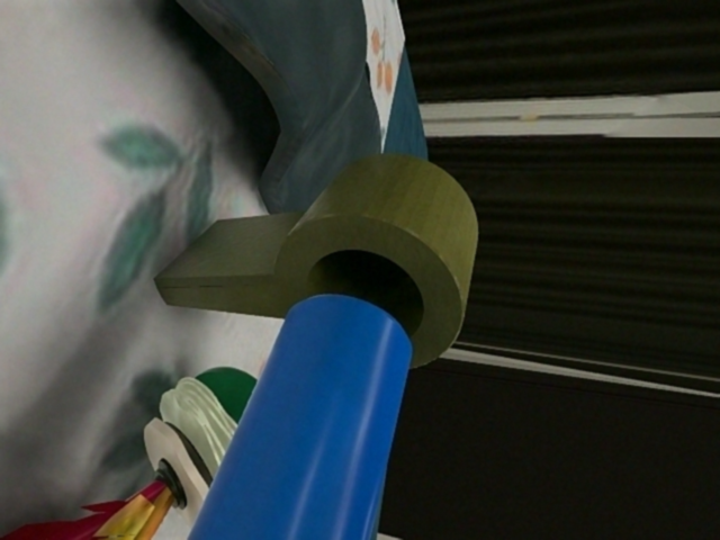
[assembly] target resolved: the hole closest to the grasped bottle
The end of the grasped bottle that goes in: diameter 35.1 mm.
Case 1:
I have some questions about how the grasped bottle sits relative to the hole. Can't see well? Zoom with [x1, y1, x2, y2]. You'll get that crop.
[150, 110, 580, 540]
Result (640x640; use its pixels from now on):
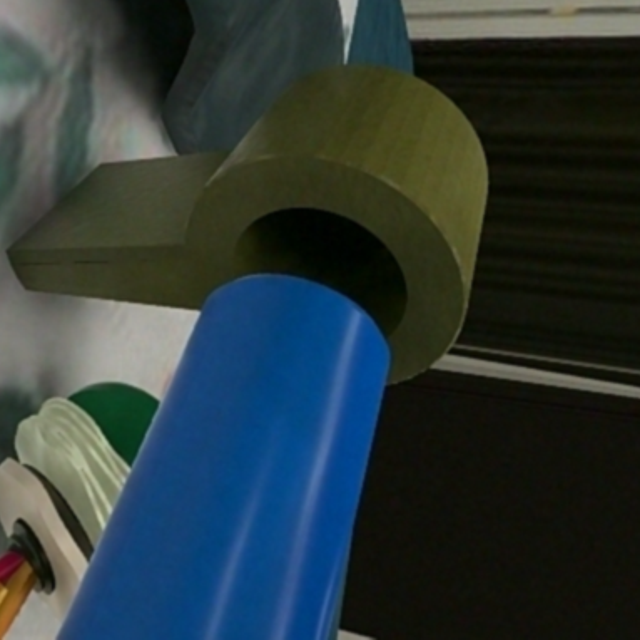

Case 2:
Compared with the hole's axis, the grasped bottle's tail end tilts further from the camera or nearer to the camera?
further

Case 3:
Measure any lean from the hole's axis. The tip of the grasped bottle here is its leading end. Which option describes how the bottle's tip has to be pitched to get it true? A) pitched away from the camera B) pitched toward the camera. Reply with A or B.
A

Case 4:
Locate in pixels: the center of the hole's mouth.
(317, 284)

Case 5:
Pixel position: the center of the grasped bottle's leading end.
(298, 327)

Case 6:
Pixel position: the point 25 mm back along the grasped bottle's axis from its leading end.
(256, 455)

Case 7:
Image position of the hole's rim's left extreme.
(234, 246)

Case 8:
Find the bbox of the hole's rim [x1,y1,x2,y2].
[232, 207, 407, 352]

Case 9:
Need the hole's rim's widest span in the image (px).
182

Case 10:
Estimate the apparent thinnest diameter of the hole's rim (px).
135

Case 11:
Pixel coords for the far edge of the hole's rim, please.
(291, 341)

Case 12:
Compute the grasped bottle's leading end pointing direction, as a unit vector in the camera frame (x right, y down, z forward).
[0.26, -0.74, 0.62]

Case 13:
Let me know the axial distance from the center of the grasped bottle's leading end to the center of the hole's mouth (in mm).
12.1

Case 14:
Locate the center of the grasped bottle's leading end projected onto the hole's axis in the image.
(298, 325)

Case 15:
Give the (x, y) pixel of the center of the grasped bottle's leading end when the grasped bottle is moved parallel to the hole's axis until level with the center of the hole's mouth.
(317, 286)

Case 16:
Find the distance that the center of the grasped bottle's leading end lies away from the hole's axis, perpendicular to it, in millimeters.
0.4
